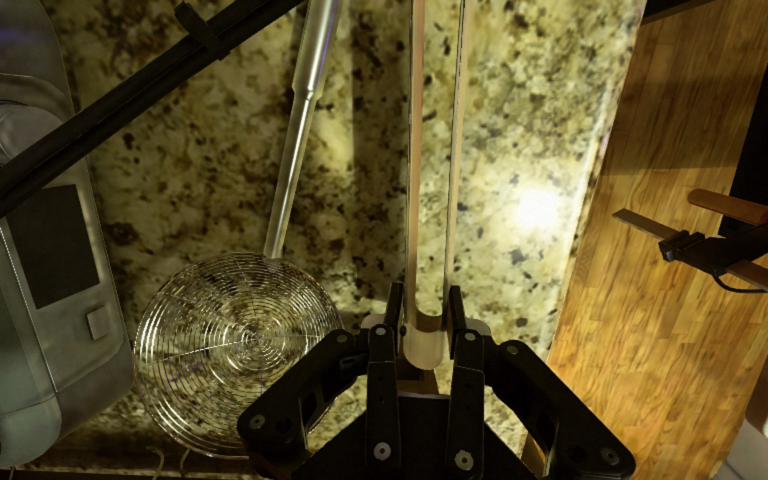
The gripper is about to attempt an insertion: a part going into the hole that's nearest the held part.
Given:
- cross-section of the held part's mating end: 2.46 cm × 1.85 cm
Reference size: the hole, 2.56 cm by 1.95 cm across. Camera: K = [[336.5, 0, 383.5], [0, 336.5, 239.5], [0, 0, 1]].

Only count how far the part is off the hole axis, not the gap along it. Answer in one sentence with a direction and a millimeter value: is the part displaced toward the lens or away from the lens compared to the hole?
It is displaced 3.9 mm toward the lens.
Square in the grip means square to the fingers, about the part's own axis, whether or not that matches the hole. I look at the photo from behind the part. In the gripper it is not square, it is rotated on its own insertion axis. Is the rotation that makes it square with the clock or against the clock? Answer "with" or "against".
against
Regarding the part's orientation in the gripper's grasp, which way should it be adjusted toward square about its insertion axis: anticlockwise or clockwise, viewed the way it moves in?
Anticlockwise
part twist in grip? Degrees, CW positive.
+12.3°
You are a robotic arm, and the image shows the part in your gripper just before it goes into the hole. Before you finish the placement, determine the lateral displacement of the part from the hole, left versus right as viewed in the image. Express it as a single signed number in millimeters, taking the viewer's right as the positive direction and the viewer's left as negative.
+13.1 mm
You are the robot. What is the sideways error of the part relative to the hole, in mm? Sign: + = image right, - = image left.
+13.1 mm
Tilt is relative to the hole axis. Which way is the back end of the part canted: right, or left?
It's canted left.
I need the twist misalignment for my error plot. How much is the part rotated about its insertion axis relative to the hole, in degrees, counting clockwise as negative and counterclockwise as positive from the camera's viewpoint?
-20.4°
